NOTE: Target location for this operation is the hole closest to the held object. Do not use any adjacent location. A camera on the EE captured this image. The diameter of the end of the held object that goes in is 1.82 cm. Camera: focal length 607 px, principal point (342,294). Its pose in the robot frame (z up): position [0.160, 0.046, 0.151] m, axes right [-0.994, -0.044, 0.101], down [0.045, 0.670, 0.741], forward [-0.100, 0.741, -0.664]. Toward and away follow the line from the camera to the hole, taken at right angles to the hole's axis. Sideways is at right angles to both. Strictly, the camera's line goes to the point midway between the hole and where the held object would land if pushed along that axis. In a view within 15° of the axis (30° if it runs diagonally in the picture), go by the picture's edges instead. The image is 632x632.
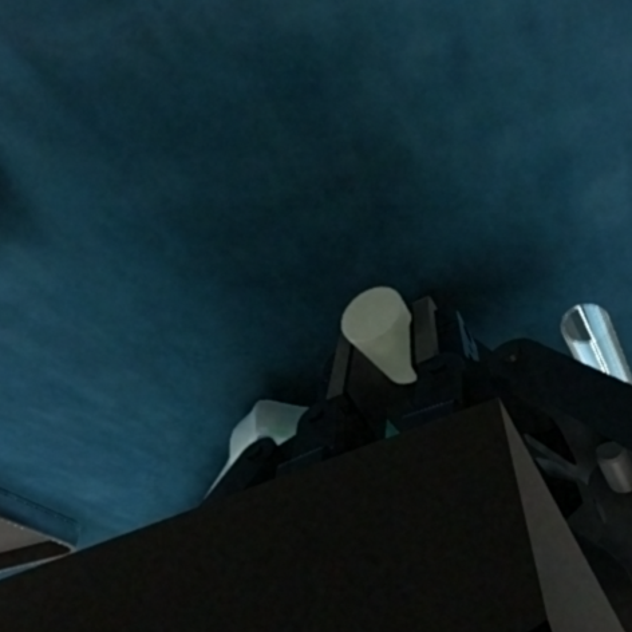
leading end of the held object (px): (409,362)
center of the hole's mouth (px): (432,384)
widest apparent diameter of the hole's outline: 62 px
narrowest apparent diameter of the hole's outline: 52 px
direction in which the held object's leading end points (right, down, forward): [0.49, 0.61, 0.63]
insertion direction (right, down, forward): [0.50, 0.54, 0.68]
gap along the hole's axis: 1.69 cm
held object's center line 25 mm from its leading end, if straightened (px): (373,323)
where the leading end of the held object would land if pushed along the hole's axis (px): (430,385)
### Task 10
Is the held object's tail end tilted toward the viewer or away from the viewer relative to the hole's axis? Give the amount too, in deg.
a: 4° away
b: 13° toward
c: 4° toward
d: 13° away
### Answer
a
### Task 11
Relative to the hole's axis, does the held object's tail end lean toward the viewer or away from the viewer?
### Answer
away
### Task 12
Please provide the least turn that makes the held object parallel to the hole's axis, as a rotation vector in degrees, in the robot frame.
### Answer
[-4, -3, 1]
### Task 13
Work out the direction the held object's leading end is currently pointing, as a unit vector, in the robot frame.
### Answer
[-0.52, 0.85, 0.08]
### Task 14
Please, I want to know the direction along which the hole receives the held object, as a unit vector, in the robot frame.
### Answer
[-0.54, 0.84, 0.00]
